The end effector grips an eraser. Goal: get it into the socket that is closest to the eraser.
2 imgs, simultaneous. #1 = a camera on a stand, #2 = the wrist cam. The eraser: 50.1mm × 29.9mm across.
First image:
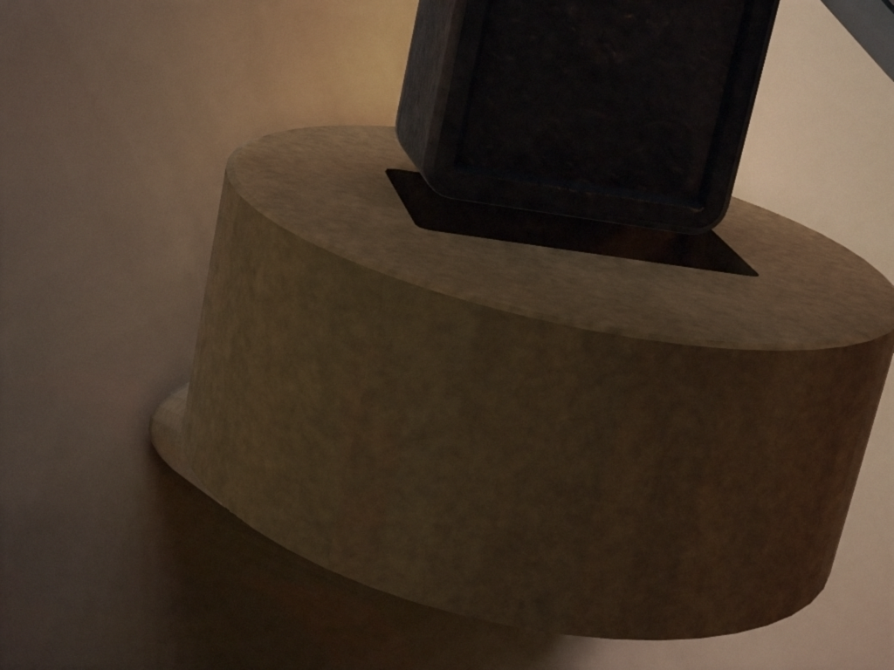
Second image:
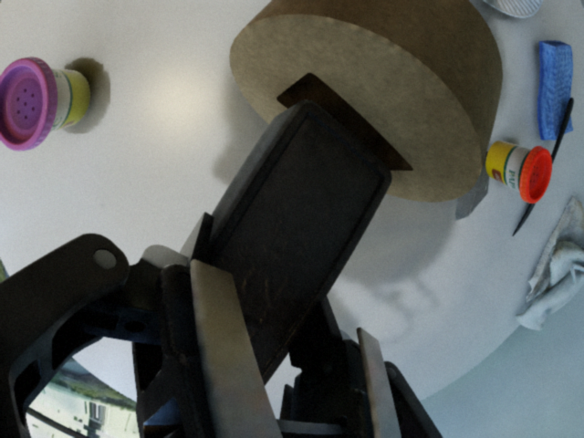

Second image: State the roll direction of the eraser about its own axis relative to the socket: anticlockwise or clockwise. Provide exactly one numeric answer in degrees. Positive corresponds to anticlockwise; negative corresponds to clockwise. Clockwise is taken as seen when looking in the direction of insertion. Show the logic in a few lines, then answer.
Across its leading end, its midline runs from (293,104) to (373,171)
Matched to the socket, that would run from (294,104) to (372,171)
So it's rolled about 0°
So: 0

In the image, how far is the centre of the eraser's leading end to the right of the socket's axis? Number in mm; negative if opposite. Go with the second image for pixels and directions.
-0.4

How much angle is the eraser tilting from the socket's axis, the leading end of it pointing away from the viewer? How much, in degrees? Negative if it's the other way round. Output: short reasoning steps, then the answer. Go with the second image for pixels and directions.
If it were straight, the eraser would be seen about 67° from end-on
It's seen about 68° from end-on
Its rear end leans 68 - 67 = 1° away from the viewer, so its leading end points toward the viewer
So: -1

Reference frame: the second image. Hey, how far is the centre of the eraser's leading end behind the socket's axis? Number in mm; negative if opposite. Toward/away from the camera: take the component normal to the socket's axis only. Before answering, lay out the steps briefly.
The second image: leading end at (336,139), socket at (343,130)
The first image: leading end at (551,195), socket at (566,220)
Let g be the gap along the axis, d the offset away from the second image's camera, and s the offset to the right in the second image
s ≈ -0.4 mm
In the second image it looks 4.7 mm out along the axis: 0.9 g + 0.43 d = 4.7
In the first image it looks -3.3 mm across the axis (right is positive): -0.65 d - 0.76 s = -3.3
Solving: g = 2.6 mm, d = 5.5 mm
So: +5.5
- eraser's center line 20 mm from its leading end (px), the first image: (577,74)
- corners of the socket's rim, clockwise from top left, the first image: (381,166), (695,213), (762,278), (417,228)
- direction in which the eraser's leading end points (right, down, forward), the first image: [-0.20, 0.94, 0.29]
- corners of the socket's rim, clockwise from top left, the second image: (274,98), (310,71), (415,170), (362,170)
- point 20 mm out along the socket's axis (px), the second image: (319,171)
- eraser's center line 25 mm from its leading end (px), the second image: (306,189)
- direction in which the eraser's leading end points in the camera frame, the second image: [0.52, -0.85, 0.05]
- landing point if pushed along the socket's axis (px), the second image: (339,135)
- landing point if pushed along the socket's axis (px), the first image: (548,209)

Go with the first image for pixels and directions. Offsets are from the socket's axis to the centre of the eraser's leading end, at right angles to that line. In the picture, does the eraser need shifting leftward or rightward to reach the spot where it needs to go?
It needs shifting rightward.

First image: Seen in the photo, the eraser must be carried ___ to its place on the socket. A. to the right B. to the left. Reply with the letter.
A
